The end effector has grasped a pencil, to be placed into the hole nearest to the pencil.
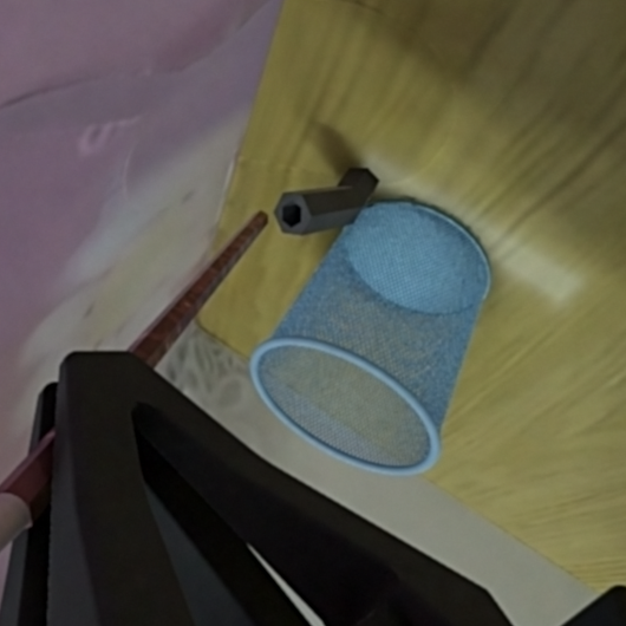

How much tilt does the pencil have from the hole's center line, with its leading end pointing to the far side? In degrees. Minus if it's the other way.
26
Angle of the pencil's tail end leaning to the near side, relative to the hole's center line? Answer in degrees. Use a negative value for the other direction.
26
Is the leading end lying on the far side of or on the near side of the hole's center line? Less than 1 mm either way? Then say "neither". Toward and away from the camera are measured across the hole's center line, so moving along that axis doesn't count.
far side
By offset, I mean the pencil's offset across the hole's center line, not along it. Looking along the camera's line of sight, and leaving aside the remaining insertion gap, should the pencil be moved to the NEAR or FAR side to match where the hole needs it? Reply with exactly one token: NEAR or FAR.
NEAR
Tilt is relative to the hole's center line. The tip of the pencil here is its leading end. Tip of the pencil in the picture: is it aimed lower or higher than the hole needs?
higher
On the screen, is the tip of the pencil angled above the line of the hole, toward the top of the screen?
Yes
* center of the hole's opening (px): (291, 214)
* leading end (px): (261, 218)
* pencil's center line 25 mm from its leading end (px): (246, 234)
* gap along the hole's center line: 17.5 mm
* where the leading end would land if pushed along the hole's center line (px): (286, 214)
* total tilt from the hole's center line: 28°
